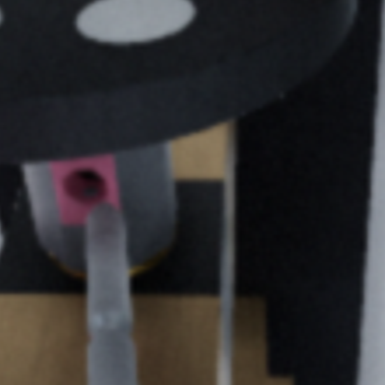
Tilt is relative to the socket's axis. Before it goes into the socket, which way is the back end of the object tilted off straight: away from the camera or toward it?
The back end is tilted 10° toward the camera.
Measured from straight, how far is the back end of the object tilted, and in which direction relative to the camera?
10°, toward the camera
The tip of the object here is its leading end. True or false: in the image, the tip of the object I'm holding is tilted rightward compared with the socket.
False
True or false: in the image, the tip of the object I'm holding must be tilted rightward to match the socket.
True
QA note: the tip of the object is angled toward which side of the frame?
Left
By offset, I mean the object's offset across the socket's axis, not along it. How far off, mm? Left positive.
-3.9 mm
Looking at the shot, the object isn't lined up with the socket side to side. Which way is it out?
Right
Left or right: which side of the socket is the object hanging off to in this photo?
right
